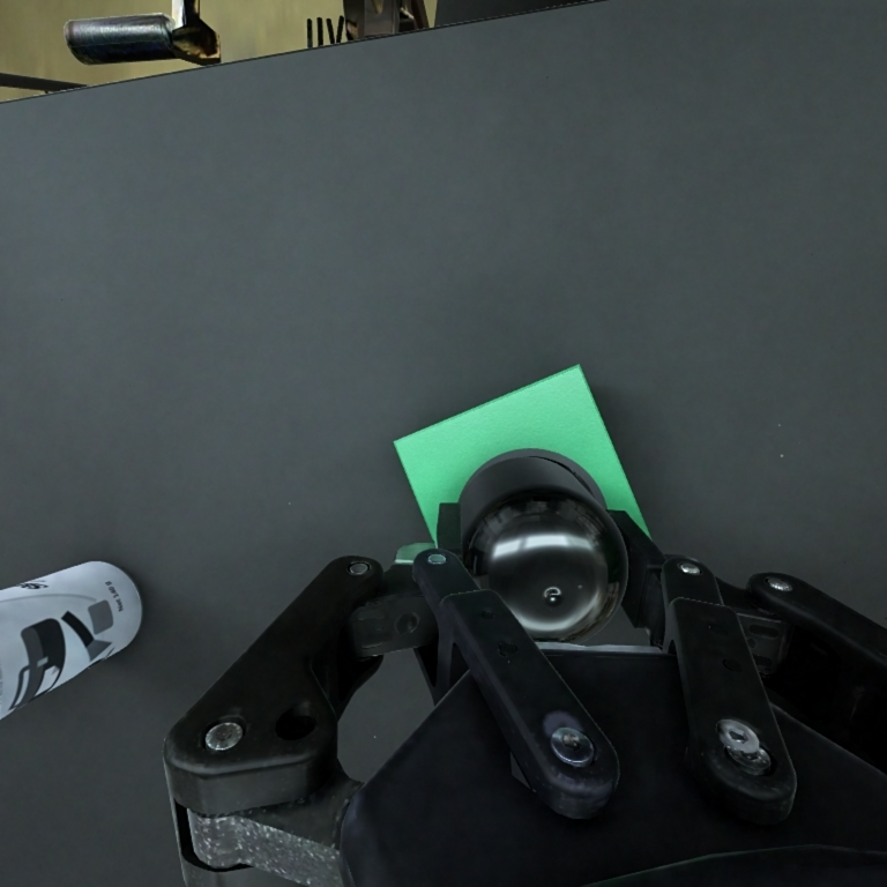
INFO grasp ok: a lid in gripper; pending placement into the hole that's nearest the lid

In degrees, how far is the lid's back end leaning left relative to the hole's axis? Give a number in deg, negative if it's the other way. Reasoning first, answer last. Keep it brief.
Leading end at [522, 523]
50 mm back along its center line: [551, 591]
If it were straight, that would be at [526, 561]
The difference has a component of 24.8 px right
At about 3.68 px/mm, that's 24.8 / 3.68 = 6.7 mm
Its back end leans asin(6.7 / 50) = 8° that way, so its leading end points left
Answer: -8
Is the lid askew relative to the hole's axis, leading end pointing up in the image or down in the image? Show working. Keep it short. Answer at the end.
Leading end at [522, 523]
50 mm back along its center line: [551, 591]
If it were straight, that would be at [526, 561]
The difference has a component of 30.5 px down in the image
At about 3.57 px/mm, that's 30.5 / 3.57 = 8.5 mm
Its back end leans asin(8.5 / 50) = 10° that way, so its leading end points up in the image
Answer: up
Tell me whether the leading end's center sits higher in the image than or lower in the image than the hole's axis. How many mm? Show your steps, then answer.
Leading end at [522, 523], hole at [530, 524]
Gap along the axis ≈ 5.9 mm
Pushed straight in, it lands at [522, 520]
Its miss has a component of 3.3 px up in the image
Scale that way ≈ 2.52 px/mm
Offset = 3.3 / 2.52 = 1.3 mm
Answer: 1.3 mm higher
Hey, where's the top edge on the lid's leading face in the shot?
[525, 456]
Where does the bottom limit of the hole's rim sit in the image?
[529, 591]
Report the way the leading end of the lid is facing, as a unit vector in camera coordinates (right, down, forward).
[0.01, -0.21, 0.98]
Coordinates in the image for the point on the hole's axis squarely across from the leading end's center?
[531, 527]
